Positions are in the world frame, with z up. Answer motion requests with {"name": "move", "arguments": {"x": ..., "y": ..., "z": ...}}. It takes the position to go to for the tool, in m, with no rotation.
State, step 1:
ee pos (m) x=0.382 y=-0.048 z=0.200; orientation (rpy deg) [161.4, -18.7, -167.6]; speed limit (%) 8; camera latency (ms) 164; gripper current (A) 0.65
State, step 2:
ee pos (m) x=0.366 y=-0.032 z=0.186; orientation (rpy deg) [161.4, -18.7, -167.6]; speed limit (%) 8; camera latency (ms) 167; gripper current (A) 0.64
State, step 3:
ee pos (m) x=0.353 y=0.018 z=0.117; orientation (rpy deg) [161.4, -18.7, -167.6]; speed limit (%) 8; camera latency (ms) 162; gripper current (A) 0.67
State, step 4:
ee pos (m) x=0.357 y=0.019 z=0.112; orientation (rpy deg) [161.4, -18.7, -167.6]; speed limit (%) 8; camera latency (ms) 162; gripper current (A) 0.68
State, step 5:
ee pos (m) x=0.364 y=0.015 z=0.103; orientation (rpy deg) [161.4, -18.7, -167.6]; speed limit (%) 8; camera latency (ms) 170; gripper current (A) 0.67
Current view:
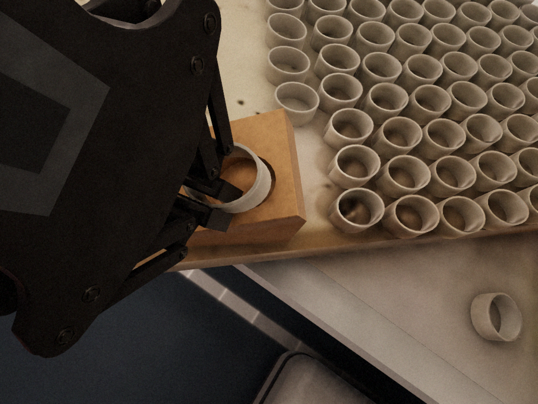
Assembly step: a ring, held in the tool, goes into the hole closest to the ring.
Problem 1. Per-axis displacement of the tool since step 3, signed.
x=0.011 y=-0.003 z=-0.014
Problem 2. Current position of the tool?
x=0.364 y=0.015 z=0.103
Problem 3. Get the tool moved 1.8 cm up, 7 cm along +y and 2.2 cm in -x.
{"name": "move", "arguments": {"x": 0.342, "y": 0.085, "z": 0.121}}
